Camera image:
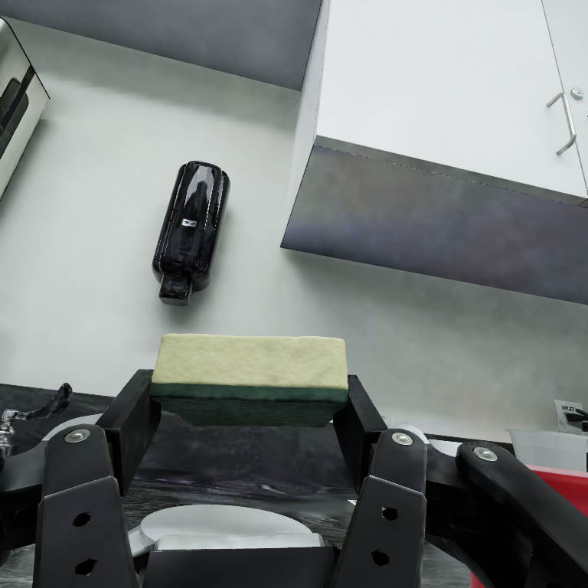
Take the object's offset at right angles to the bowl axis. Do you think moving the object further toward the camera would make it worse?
No
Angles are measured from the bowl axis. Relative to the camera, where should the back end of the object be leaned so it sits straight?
Toward the camera
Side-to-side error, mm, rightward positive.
3 mm
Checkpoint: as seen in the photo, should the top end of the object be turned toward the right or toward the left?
right
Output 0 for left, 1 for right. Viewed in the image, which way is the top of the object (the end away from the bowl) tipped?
0
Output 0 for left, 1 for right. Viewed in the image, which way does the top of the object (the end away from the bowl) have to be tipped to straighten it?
1
